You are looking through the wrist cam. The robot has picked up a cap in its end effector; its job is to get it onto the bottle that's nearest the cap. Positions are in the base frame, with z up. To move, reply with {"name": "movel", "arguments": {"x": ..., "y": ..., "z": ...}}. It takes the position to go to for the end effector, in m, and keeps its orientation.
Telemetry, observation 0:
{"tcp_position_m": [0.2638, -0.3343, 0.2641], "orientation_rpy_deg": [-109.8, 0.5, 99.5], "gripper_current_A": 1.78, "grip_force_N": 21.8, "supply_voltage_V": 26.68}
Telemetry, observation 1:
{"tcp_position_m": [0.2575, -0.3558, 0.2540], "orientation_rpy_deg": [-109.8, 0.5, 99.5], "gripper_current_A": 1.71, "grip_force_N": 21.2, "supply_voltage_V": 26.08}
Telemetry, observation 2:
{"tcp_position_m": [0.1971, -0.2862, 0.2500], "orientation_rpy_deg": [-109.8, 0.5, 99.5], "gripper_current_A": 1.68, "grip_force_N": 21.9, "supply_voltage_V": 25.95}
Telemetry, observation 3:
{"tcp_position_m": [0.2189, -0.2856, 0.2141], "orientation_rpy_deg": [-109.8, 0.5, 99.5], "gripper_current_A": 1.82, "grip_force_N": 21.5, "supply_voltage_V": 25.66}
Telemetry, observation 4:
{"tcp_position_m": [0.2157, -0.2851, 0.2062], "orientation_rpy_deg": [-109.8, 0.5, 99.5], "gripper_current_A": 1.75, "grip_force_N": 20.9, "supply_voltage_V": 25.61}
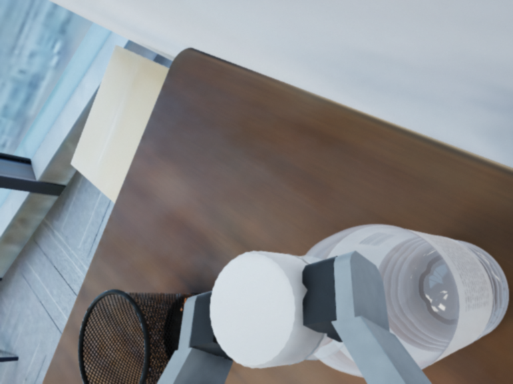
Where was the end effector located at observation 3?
[0.2189, -0.2856, 0.2141]

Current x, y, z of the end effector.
[0.2157, -0.2851, 0.2062]

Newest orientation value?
[-109.8, 0.5, 99.5]

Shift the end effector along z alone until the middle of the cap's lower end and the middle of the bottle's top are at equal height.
{"name": "movel", "arguments": {"x": 0.2157, "y": -0.2851, "z": 0.1919}}
